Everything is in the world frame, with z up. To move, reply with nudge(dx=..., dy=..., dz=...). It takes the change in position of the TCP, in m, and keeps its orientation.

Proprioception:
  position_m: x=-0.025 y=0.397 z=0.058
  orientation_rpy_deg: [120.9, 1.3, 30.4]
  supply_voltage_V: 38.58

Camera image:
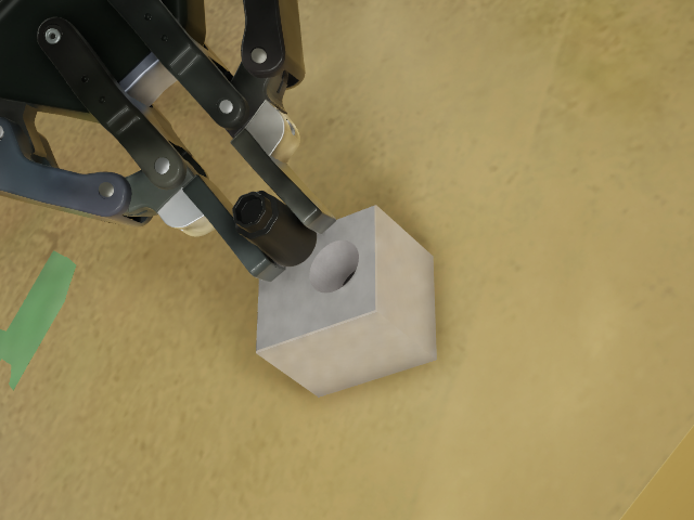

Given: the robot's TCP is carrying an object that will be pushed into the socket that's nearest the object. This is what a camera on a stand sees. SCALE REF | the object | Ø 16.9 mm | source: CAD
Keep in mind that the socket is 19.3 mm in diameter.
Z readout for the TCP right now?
0.058
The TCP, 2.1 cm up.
nudge(dx=0.000, dy=0.000, dz=0.021)
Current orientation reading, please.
[120.9, 1.3, 30.4]
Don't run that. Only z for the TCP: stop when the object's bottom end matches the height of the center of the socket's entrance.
nudge(dx=0.000, dy=0.000, dz=-0.020)
